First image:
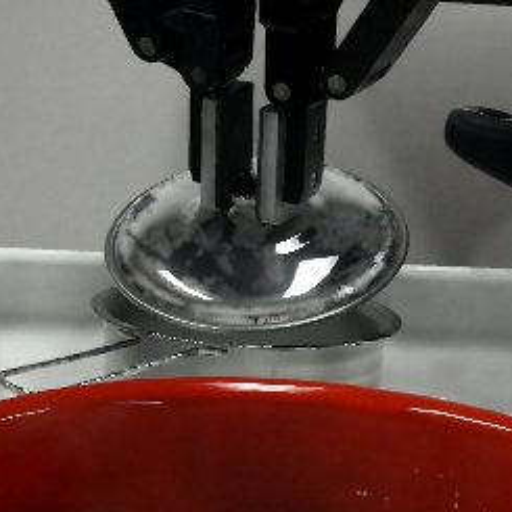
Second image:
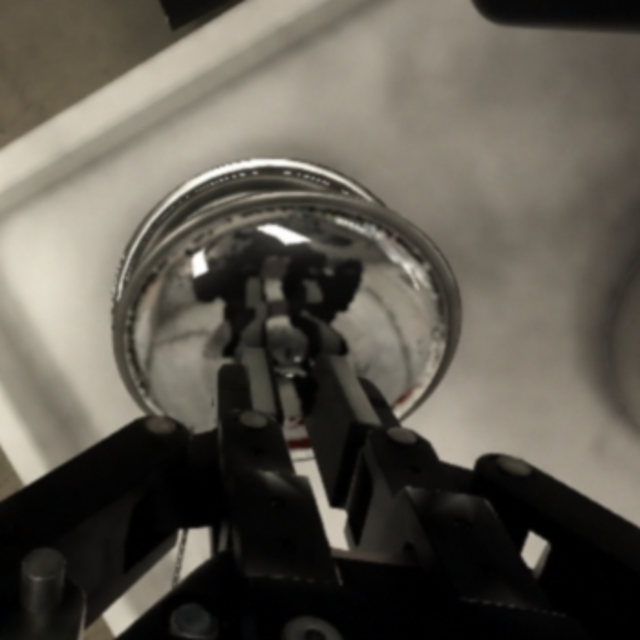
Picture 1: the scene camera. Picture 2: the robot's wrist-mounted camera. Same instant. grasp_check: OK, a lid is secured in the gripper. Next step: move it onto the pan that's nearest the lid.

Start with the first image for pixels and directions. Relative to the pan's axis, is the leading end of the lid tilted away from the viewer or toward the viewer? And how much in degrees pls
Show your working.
If it were straight, the lid would be seen about 79° from end-on
It's seen about 55° from end-on
Its tail end leans 79 - 55 = 24° toward the viewer, so its leading end points away from the viewer
So: away, 24 degrees
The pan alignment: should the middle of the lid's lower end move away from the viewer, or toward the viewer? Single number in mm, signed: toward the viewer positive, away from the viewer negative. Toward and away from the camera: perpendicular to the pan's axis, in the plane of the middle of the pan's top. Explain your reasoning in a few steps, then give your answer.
Leading end at x=256, y=245, pan at x=246, y=310
Gap along the axis ≈ 21.8 mm
Pushed straight on, it lands at x=252, y=313
Its miss has a component of 3.0 px toward the viewer
Scale that way ≈ 0.69 px/mm
Offset = 3.0 / 0.69 = 4.3 mm
So: -4.3
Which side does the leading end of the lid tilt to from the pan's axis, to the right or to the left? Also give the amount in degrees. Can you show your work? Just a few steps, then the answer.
Leading end at x=256, y=245
20 mm back along its center line: x=253, y=192
If it were straight, that would be at x=260, y=182
The difference has a component of 7.0 px to the left
At about 3.24 px/mm, that's 7.0 / 3.24 = 2.2 mm
Its tail end leans asin(2.2 / 20) = 6° that way, so its leading end points to the right
So: right, 6 degrees
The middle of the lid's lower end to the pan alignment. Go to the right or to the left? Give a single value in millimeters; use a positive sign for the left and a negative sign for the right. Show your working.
Leading end at x=256, y=245, pan at x=246, y=310
Gap along the axis ≈ 21.8 mm
Pushed straight on, it lands at x=252, y=313
Its miss has a component of 6.4 px to the right
Scale that way ≈ 3.18 px/mm
Offset = 6.4 / 3.18 = 2.0 mm
So: 2.0
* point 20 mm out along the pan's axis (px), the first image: x=250, y=248
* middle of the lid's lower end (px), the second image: x=279, y=344
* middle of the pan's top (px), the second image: x=263, y=318
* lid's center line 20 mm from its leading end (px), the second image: x=287, y=391
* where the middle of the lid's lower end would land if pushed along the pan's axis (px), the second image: x=273, y=328
